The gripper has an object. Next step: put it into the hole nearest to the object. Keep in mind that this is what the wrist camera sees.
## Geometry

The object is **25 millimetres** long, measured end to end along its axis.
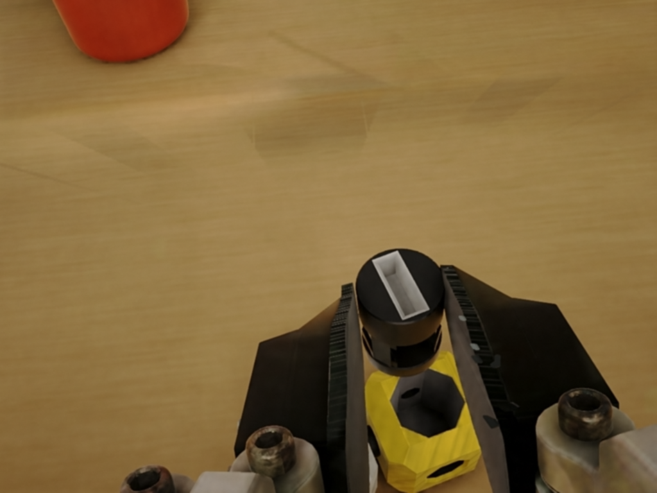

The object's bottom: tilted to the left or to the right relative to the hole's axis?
right
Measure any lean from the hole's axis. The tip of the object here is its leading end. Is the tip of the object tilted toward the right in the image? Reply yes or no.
yes
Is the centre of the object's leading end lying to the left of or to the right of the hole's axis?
left
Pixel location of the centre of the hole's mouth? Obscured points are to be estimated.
(427, 400)
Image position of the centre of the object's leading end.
(401, 345)
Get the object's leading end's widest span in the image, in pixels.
75
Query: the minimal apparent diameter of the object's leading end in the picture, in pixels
67
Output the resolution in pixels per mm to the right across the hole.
4.0
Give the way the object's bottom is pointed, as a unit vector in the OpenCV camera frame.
[0.10, 0.57, 0.81]
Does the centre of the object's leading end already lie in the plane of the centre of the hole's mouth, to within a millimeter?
no
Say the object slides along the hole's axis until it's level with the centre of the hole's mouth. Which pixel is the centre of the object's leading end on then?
(397, 399)
